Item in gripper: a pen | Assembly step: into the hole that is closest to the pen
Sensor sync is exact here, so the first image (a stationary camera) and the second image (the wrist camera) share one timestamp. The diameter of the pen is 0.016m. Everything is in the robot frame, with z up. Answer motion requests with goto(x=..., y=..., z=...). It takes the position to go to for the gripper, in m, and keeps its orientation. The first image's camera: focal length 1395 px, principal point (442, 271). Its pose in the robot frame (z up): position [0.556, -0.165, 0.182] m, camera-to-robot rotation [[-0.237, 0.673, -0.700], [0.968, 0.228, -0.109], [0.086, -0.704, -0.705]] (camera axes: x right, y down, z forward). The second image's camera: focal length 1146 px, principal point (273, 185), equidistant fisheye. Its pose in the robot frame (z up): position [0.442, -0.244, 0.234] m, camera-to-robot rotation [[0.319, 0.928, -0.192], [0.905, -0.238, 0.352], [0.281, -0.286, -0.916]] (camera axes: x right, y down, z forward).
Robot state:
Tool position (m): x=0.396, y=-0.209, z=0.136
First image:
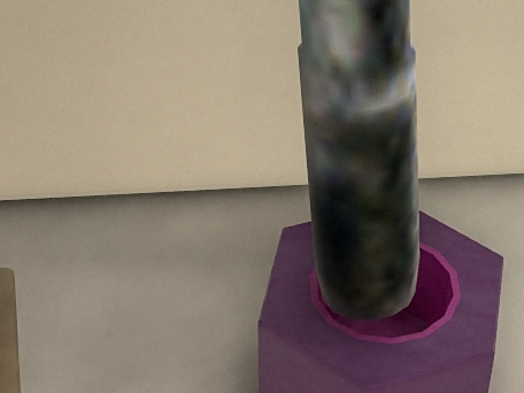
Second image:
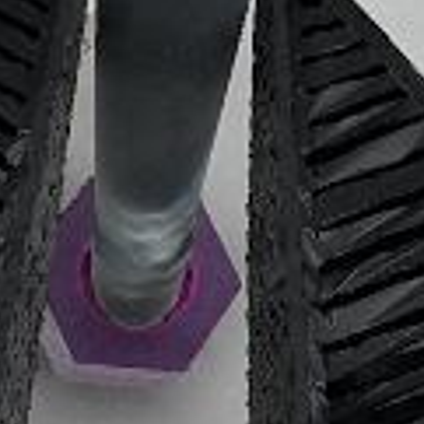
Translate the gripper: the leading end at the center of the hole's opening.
goto(x=0.392, y=-0.207, z=0.135)
